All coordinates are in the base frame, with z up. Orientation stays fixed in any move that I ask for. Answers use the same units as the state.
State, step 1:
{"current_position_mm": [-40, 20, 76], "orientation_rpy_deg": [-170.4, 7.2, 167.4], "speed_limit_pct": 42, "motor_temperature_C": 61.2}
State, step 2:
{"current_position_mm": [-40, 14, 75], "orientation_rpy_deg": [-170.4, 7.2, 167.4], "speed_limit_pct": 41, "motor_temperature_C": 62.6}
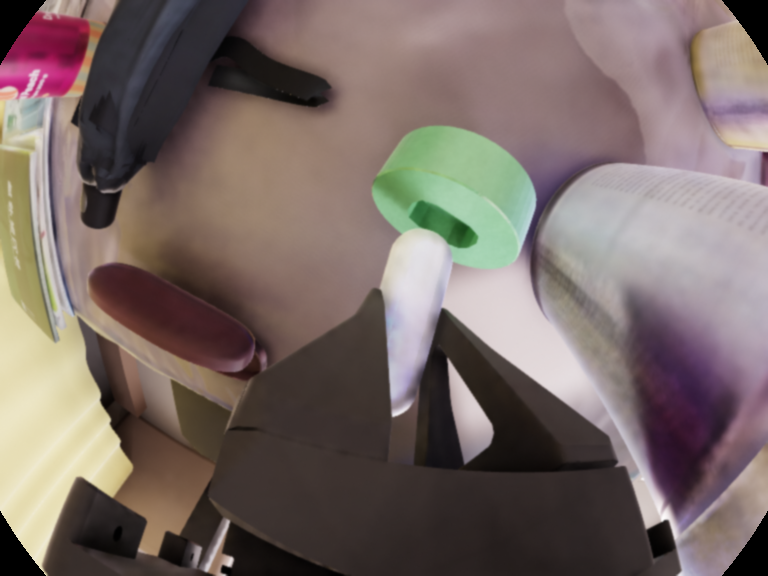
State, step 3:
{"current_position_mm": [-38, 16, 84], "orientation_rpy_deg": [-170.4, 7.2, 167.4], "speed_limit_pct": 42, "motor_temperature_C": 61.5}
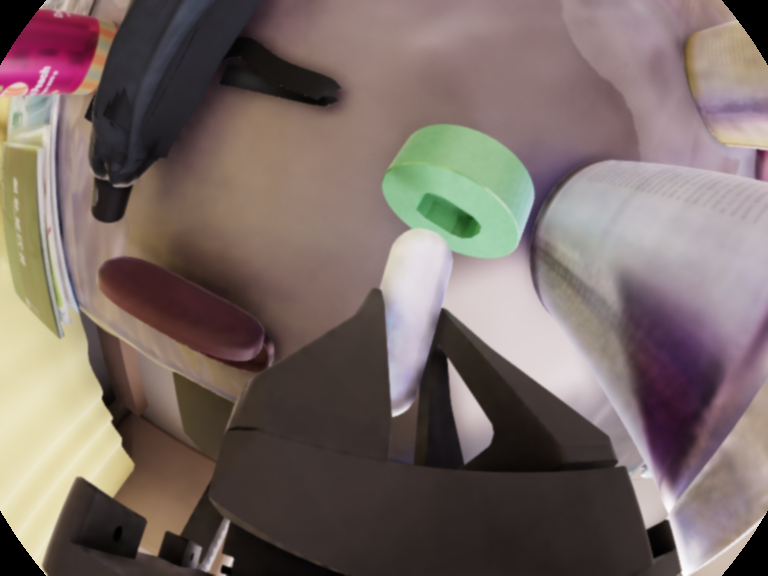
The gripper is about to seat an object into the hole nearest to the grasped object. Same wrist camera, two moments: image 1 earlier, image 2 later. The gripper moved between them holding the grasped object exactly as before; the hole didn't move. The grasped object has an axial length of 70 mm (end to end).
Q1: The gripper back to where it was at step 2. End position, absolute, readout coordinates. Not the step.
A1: [-40, 14, 75]

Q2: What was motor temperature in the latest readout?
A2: 61.5 C

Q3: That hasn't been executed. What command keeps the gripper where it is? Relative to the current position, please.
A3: [0, 0, 0]
